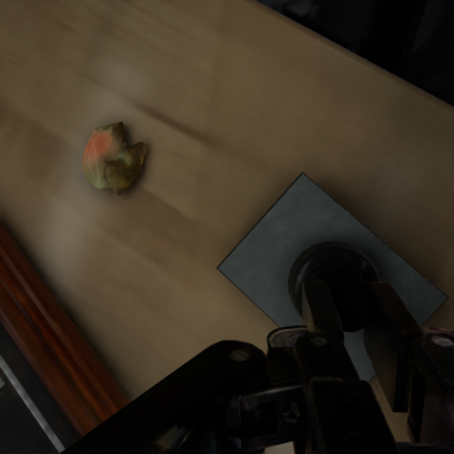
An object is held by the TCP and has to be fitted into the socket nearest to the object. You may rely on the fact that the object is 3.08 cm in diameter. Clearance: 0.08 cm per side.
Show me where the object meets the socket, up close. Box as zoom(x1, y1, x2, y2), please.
zoom(220, 180, 420, 380)
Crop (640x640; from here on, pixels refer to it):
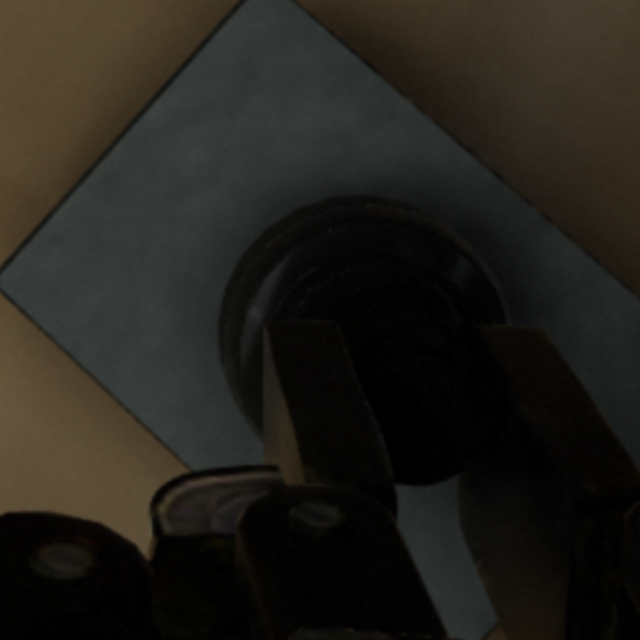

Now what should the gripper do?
Tilt the object's rear end 8.7° left and 11.7° toward the top of the picture, pivoting on its leading end. Move the object 1.0 mm right and 1.4 mm toward the bottom of the picture. Then slide it straight in.

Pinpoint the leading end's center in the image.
(357, 332)

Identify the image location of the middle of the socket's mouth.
(365, 343)

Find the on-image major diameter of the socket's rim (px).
296 px

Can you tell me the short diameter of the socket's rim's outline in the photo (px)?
286 px

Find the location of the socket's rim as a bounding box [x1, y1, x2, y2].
[221, 199, 514, 488]

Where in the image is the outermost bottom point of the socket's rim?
(367, 489)

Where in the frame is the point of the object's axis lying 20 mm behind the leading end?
(389, 379)

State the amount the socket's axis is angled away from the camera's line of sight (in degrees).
2.3°

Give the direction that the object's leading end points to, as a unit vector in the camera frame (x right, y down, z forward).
[0.03, -0.13, 0.99]

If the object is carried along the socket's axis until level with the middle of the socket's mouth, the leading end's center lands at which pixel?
(357, 331)

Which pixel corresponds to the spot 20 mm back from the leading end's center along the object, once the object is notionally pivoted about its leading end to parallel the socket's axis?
(358, 338)
